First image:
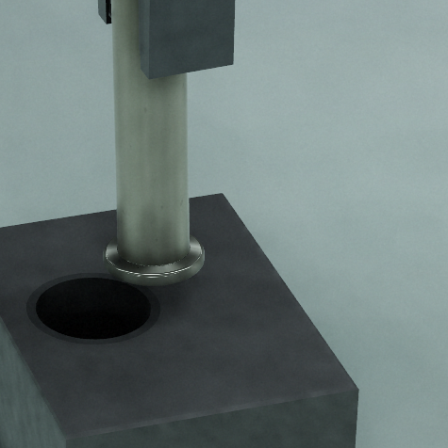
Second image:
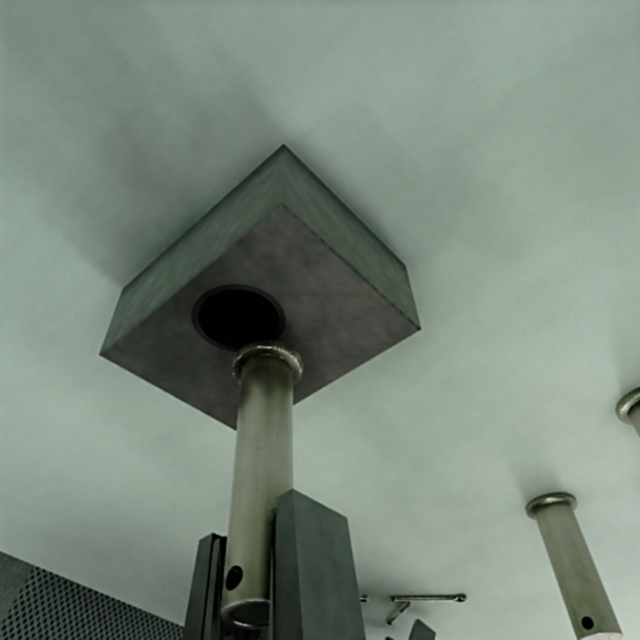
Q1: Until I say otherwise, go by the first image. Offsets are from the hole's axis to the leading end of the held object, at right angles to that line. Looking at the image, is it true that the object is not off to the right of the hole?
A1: No
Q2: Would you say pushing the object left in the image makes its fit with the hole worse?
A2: No
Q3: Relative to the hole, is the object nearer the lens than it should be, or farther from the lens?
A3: Farther
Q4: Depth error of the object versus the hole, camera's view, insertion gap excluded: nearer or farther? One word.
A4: farther
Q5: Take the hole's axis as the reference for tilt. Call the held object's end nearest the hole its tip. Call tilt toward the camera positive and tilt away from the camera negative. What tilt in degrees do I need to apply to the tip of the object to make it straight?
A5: -2°
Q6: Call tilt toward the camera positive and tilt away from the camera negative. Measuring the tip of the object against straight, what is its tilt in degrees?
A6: +2°
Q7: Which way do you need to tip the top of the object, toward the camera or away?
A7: toward
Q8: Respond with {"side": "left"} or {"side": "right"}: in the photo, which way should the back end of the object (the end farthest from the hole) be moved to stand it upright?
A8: {"side": "right"}
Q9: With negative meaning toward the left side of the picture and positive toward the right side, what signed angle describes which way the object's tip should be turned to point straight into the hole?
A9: -2°
